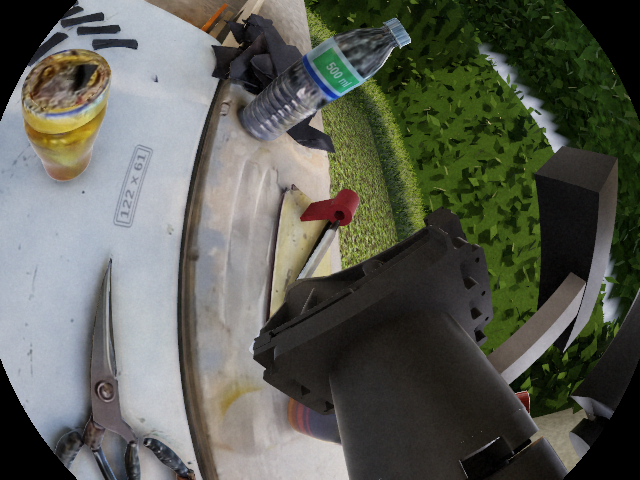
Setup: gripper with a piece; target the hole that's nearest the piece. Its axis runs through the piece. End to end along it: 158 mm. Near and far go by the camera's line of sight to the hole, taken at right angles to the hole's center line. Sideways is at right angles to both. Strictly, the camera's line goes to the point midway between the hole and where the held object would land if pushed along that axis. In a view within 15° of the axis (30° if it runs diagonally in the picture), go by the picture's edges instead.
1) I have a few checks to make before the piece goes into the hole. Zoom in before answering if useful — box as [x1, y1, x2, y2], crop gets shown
[280, 180, 380, 280]
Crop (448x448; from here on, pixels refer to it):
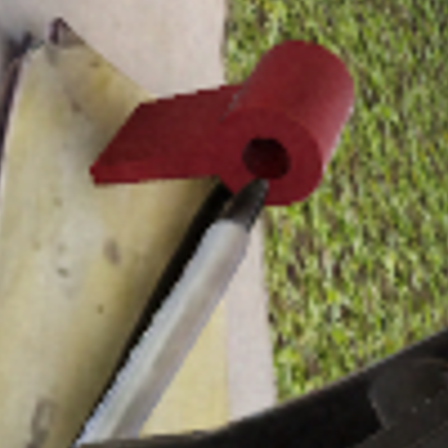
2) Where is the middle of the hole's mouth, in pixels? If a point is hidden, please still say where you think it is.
[265, 158]
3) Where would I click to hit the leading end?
[261, 182]
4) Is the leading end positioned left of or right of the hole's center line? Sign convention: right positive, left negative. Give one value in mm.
2
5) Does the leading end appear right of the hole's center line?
yes
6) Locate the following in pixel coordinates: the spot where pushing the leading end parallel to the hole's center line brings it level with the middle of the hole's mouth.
[271, 163]
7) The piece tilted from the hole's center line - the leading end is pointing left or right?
right
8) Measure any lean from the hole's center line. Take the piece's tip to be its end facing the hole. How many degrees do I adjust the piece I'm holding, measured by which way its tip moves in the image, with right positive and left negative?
-2°
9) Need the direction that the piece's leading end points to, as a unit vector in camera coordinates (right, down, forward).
[0.39, -0.60, 0.70]
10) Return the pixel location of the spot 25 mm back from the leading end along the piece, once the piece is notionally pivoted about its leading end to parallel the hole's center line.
[229, 244]
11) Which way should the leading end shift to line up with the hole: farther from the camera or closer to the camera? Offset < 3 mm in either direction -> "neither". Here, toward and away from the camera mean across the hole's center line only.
neither
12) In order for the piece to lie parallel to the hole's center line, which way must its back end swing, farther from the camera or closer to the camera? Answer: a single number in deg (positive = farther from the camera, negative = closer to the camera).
-2
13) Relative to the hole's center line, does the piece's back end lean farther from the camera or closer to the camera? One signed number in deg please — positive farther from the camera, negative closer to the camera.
2
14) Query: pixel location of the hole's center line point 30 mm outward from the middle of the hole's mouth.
[228, 229]
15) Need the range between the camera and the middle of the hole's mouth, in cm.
25.5 cm
